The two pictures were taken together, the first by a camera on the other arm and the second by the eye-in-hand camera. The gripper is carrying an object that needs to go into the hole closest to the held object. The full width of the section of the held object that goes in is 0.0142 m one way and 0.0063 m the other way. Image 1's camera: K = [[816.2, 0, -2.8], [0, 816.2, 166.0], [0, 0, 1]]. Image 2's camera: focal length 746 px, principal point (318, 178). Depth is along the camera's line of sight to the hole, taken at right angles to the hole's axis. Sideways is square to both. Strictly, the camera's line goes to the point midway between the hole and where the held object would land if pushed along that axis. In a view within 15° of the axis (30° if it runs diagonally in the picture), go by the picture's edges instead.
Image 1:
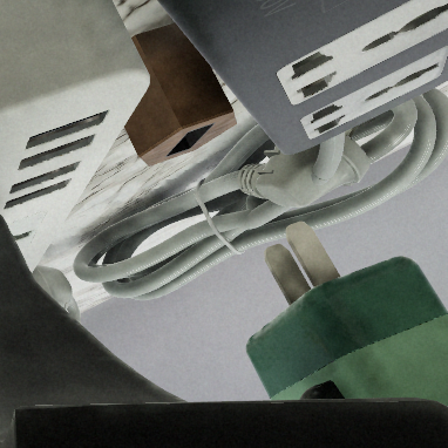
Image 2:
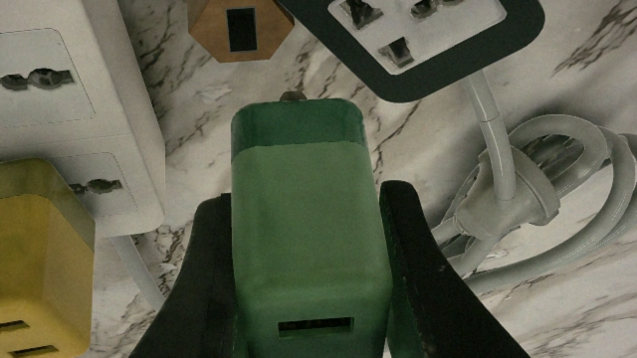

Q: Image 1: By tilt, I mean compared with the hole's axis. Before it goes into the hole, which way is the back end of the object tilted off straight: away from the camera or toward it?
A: The back end is tilted 8.0° toward the camera.
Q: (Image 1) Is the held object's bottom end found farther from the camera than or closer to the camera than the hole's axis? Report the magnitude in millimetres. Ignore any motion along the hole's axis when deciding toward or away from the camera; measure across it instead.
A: farther, 4.7 mm
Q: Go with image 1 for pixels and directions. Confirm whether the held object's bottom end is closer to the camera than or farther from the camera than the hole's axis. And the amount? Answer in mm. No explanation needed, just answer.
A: farther, 4.7 mm
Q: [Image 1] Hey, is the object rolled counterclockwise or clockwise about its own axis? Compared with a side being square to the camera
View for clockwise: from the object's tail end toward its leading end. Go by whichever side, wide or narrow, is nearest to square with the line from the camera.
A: clockwise
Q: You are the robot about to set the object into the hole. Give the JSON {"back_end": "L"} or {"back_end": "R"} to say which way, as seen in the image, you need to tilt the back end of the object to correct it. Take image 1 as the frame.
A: {"back_end": "L"}
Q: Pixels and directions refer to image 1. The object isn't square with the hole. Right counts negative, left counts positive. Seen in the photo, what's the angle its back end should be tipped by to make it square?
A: 1.9°
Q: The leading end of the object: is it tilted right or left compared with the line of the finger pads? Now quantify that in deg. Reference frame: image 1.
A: left, 0.4°
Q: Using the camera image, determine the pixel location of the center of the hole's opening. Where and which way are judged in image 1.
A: (189, 140)
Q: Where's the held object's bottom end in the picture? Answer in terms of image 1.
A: (282, 235)
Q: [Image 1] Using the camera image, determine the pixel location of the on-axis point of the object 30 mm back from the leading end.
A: (353, 359)
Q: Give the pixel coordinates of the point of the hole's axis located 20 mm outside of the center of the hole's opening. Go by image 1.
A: (228, 217)
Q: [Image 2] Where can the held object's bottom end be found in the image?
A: (293, 113)
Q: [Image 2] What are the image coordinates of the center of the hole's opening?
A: (242, 30)
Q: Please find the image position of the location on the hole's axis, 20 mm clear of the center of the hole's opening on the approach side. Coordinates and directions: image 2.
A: (247, 91)
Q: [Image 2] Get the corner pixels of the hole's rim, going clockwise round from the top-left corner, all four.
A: (226, 9), (254, 7), (257, 49), (230, 51)
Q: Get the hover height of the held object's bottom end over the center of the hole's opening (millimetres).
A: 28.1 mm
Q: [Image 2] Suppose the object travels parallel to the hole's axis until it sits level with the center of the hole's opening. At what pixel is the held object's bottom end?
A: (281, 26)
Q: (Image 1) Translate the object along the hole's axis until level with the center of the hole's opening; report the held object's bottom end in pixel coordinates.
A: (226, 127)
